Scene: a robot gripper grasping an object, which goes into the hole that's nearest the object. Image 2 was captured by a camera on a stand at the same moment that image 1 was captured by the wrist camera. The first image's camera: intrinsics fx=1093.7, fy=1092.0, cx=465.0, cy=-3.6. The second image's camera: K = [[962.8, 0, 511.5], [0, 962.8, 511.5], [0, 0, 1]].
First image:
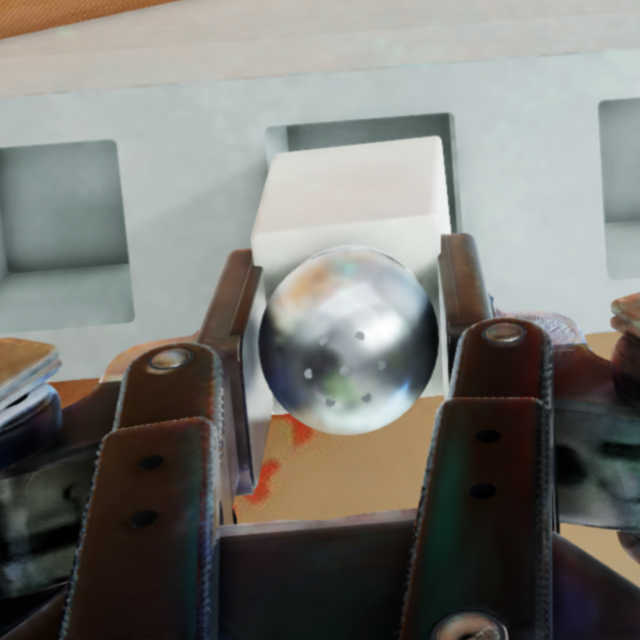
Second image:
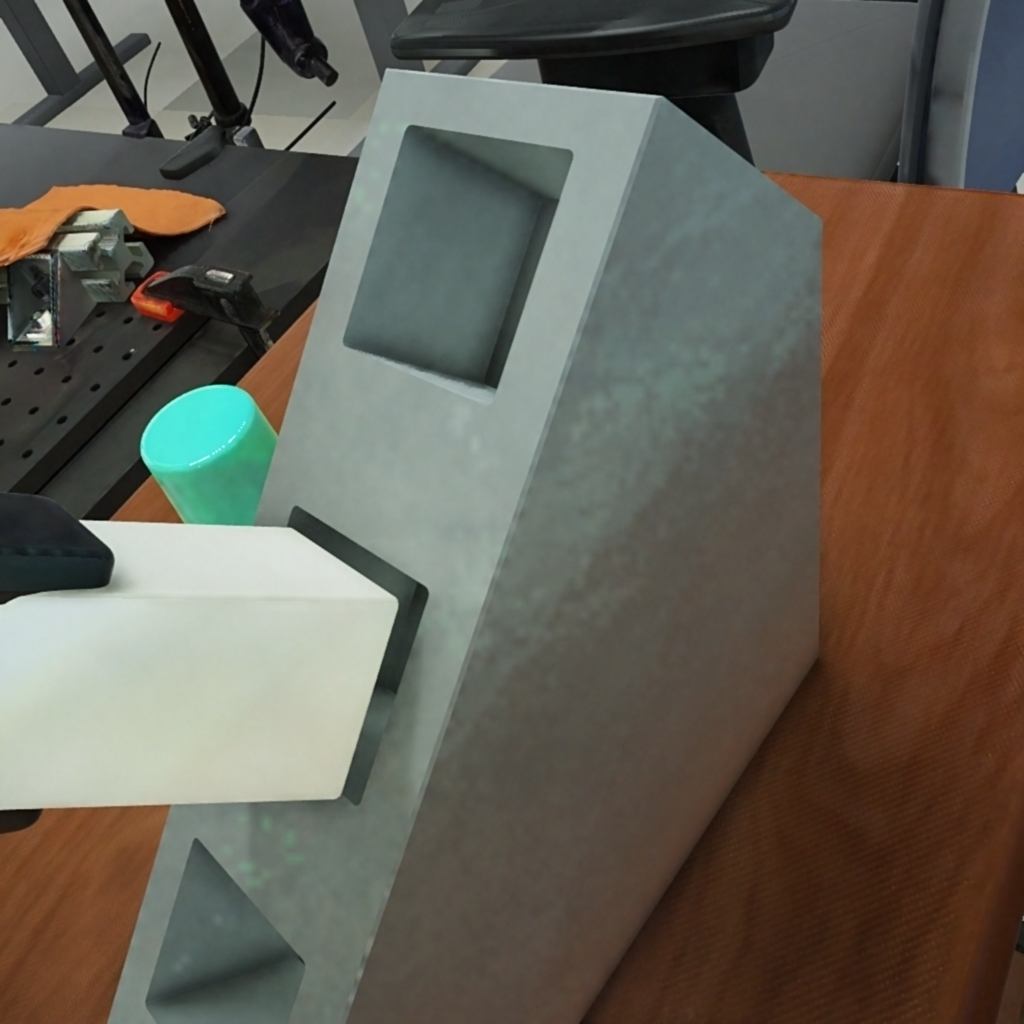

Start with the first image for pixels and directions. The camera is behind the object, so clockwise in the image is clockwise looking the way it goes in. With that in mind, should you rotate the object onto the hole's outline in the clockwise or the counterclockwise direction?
Rotate it in the clockwise direction.
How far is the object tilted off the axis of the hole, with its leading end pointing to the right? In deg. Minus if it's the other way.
1
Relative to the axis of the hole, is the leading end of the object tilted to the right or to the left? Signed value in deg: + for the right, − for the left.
1
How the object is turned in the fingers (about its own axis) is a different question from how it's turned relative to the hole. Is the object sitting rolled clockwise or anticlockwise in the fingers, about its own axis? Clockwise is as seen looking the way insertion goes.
Anticlockwise
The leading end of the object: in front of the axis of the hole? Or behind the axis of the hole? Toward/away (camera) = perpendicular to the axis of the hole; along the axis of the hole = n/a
Behind
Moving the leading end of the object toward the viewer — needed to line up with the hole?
Yes
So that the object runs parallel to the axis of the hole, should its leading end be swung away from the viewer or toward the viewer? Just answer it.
Toward
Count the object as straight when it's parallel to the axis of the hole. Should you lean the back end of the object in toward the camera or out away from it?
away
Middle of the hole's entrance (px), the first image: [366, 211]
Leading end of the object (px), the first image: [365, 226]
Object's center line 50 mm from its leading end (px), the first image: [354, 302]
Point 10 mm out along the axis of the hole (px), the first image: [365, 226]
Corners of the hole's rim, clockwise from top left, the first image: [264, 126], [454, 111], [466, 293], [280, 309]
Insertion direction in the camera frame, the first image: [-0.06, -0.11, 0.99]
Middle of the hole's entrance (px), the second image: [324, 648]
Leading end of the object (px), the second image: [315, 656]
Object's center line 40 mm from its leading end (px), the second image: [75, 655]
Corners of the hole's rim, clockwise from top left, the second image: [293, 503], [430, 589], [358, 809], [236, 696]
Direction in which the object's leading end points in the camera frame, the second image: [0.70, 0.11, 0.71]
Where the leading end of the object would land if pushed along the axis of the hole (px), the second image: [331, 655]
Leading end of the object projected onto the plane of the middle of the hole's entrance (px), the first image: [366, 221]
